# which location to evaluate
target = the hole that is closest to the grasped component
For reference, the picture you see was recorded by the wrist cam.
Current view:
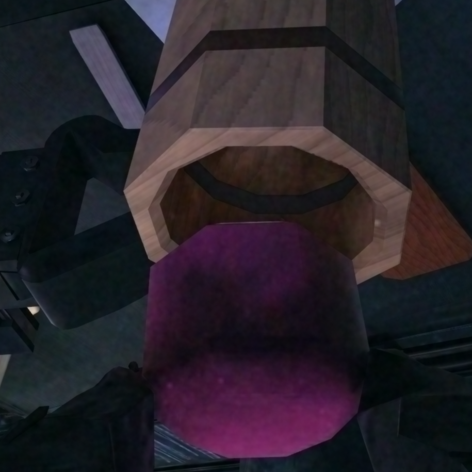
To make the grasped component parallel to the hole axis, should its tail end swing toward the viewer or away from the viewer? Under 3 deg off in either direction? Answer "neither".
Away

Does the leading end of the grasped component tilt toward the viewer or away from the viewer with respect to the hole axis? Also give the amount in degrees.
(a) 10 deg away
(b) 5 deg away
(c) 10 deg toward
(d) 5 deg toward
b

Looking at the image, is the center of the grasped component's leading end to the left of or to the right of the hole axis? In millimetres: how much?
Left, 2.0 mm

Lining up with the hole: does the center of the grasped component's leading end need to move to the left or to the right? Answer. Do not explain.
Right

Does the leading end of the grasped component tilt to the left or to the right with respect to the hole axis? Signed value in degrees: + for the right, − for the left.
-7

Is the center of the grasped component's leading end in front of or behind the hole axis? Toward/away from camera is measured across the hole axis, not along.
In front

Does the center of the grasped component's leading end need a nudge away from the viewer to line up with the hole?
Yes

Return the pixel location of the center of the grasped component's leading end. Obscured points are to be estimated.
(249, 264)

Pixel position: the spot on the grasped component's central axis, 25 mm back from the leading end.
(258, 427)

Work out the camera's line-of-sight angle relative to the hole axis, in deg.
52 deg

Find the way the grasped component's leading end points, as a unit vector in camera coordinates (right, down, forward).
[-0.02, -0.76, 0.65]

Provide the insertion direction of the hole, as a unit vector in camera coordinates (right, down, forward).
[0.11, -0.80, 0.59]

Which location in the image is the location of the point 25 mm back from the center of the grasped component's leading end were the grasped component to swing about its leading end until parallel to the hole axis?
(231, 432)

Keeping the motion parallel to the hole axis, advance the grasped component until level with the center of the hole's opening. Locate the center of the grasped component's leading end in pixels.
(254, 218)
